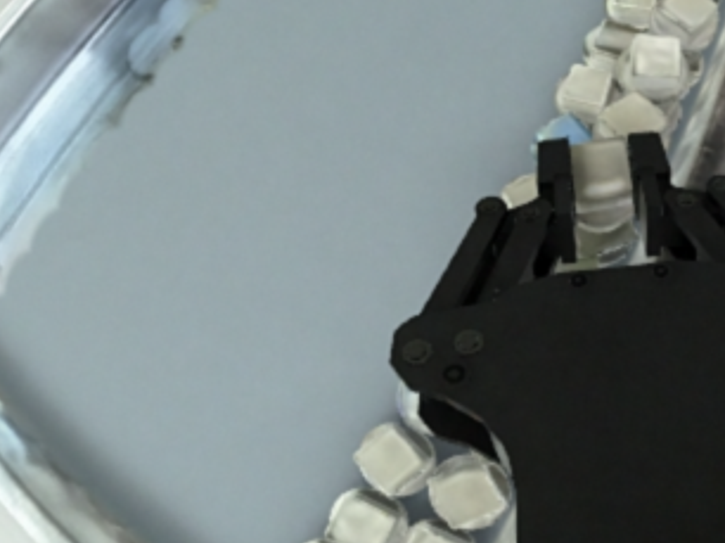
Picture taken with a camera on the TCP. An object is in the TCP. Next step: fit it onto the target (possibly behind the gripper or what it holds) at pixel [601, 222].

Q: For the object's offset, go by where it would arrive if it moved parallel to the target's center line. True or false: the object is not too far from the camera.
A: True
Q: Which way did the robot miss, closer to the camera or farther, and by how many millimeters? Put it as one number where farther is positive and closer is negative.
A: -2 mm
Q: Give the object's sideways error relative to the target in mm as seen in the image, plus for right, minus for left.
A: -2 mm
